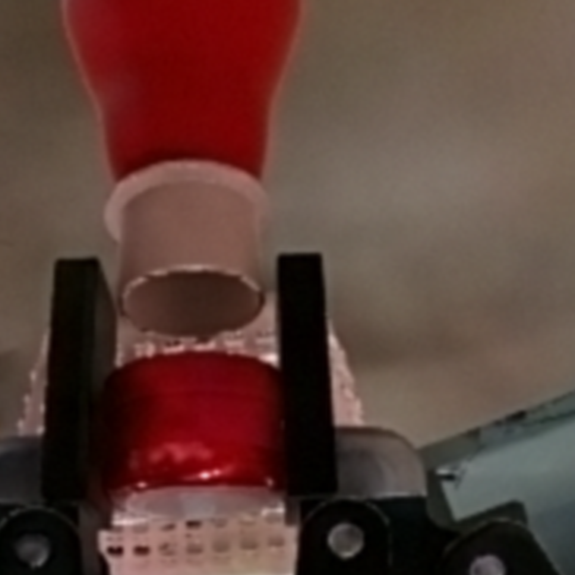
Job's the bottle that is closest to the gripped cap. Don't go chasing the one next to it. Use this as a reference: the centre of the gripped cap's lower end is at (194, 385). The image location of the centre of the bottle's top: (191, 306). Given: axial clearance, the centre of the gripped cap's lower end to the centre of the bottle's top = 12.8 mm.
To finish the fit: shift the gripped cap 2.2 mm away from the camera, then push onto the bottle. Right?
No. That move goes the wrong way. Swing the gripped cap's tail end 4.0° toward the camera, pivoting on its leading end. Move the gripped cap 2.2 mm toward the camera. Then push it straight on.

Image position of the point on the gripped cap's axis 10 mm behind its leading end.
(196, 446)

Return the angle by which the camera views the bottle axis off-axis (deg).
60.1

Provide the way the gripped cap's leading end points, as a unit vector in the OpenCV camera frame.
[-0.05, -0.78, 0.62]

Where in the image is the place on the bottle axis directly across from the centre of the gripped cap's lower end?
(193, 378)

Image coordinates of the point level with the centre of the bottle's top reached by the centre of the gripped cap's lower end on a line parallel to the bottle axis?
(192, 313)
